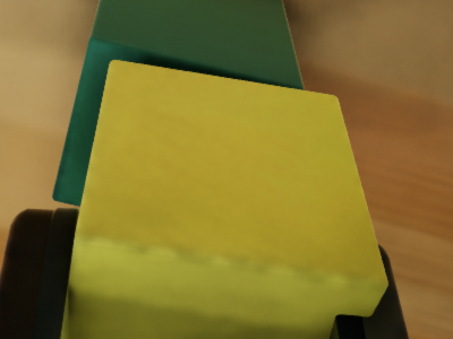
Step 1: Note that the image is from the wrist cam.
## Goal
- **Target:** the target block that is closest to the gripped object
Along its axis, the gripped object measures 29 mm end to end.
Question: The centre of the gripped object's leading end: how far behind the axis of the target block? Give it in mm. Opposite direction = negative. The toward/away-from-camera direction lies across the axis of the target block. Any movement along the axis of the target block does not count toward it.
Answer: 0
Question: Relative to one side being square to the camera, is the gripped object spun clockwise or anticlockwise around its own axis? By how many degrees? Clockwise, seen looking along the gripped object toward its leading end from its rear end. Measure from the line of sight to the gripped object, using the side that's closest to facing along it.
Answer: clockwise, 11°
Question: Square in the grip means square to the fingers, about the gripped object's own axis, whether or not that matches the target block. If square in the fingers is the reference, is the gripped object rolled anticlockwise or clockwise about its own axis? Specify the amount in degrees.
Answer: clockwise, 6°
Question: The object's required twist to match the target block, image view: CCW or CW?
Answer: CW
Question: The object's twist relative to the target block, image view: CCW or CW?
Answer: CCW
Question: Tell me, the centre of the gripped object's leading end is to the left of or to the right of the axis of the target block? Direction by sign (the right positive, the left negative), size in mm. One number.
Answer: 4
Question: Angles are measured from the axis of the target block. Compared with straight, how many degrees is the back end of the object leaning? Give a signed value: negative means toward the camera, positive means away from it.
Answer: +2°
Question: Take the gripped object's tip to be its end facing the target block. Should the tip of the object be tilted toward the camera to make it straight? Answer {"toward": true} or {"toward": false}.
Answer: {"toward": false}
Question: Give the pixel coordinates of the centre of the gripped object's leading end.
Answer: (202, 159)
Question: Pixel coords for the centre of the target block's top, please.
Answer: (170, 150)
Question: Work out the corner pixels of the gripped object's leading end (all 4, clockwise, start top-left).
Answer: (110, 56), (338, 93), (279, 245), (87, 216)
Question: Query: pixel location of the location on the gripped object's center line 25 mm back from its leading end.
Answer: (202, 317)
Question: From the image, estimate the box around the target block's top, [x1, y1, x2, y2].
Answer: [49, 37, 309, 244]
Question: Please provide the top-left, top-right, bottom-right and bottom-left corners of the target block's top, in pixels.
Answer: (88, 37), (309, 91), (238, 244), (49, 202)
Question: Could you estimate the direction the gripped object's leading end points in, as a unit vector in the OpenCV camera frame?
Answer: [0.06, -0.56, 0.83]
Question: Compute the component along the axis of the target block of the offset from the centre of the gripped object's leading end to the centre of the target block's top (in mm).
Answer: 2 mm
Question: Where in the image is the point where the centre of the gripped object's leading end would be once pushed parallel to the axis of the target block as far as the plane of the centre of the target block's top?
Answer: (202, 149)
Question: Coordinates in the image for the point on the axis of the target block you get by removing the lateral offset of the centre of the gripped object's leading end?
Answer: (169, 161)
